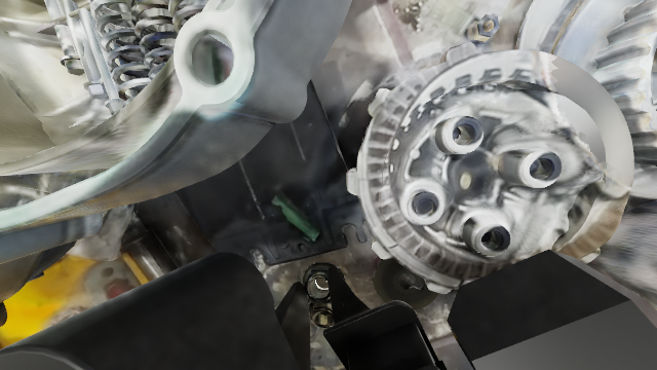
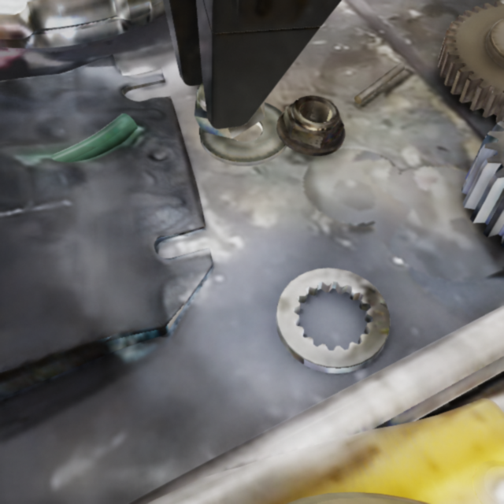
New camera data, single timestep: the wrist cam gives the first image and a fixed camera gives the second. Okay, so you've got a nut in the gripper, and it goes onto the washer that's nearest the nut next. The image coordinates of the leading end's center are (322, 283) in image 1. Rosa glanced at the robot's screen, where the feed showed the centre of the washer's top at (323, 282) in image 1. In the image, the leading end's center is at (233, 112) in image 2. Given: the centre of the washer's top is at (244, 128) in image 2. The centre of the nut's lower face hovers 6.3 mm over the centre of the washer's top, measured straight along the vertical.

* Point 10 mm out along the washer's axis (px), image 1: (321, 291)
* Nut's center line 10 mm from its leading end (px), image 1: (319, 288)
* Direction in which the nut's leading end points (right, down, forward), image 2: [0.28, 0.54, 0.80]
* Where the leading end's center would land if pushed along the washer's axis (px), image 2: (234, 127)
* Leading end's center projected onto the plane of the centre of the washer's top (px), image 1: (324, 278)
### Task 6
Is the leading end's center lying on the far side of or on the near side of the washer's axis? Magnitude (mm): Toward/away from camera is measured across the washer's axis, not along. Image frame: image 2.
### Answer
Far side, 0.6 mm
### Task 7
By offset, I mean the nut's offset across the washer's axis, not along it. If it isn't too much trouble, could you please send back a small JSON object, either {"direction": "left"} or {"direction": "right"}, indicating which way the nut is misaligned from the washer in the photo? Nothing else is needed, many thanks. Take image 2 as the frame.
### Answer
{"direction": "left"}
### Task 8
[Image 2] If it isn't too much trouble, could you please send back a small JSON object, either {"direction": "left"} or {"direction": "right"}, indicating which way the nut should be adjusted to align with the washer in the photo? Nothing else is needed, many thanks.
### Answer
{"direction": "right"}
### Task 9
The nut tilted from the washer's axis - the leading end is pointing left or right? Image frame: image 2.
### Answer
Right
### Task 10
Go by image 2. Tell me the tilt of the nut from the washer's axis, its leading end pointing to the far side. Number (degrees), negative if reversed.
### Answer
1
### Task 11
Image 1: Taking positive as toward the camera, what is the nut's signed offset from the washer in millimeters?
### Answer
+3.4 mm
